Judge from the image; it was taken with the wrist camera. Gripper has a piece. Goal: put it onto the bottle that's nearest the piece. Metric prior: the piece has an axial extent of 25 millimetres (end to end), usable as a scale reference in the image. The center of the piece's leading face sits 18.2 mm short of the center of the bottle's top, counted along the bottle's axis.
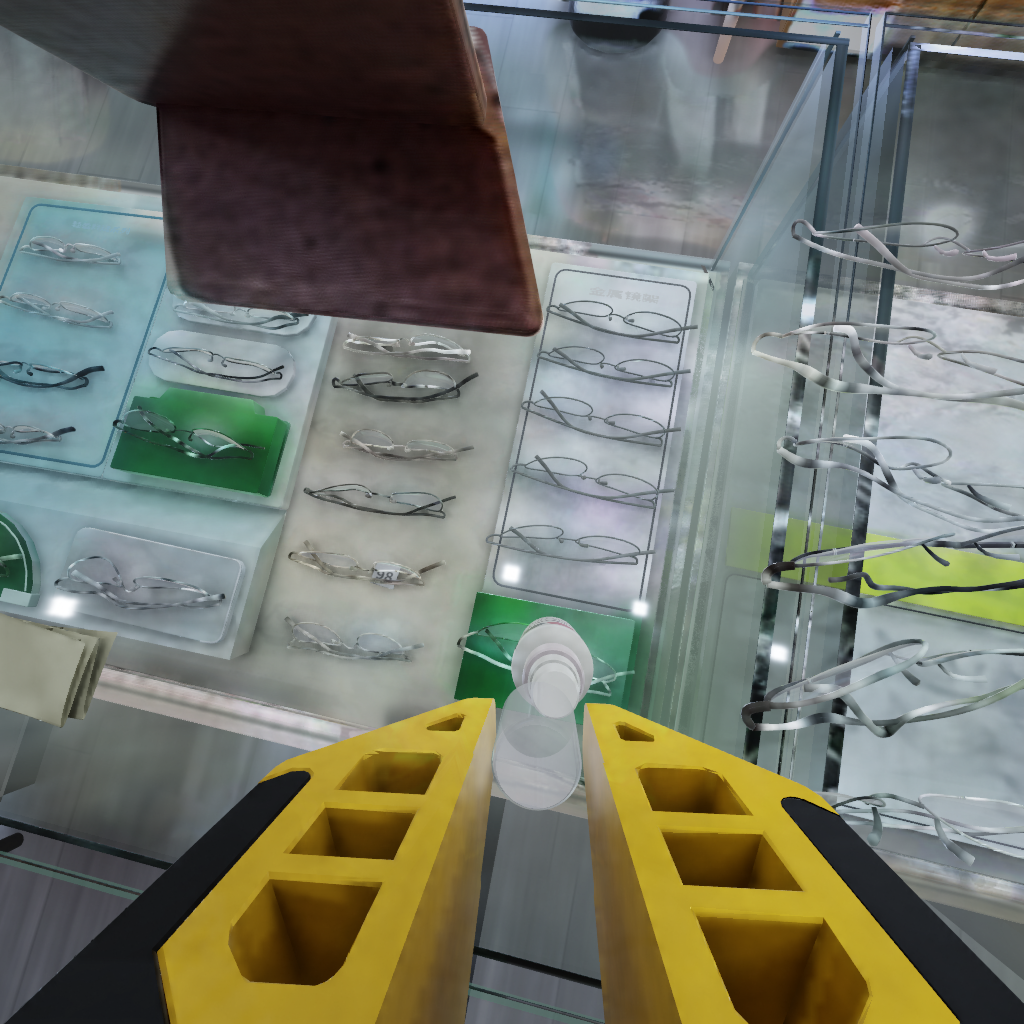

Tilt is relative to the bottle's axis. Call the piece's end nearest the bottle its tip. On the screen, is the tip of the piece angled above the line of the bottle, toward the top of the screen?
Yes

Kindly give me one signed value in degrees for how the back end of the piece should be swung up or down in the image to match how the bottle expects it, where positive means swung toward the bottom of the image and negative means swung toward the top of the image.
-4°

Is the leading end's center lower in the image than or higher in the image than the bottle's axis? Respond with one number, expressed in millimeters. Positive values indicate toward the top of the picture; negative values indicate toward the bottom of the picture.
-1.9

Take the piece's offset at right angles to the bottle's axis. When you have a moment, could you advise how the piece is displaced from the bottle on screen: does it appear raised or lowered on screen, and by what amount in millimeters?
Lowered, 1.9 mm

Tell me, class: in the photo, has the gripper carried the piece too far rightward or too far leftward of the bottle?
It has carried it too far leftward.

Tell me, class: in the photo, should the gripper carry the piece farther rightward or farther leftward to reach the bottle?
It should carry it farther rightward.

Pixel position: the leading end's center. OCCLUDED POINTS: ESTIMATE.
[537, 719]

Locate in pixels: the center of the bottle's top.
[555, 694]

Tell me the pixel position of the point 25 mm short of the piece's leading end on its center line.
[536, 766]

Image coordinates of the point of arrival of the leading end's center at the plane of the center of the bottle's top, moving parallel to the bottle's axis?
[538, 701]

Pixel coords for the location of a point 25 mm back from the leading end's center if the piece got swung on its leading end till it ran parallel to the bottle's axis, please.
[536, 756]
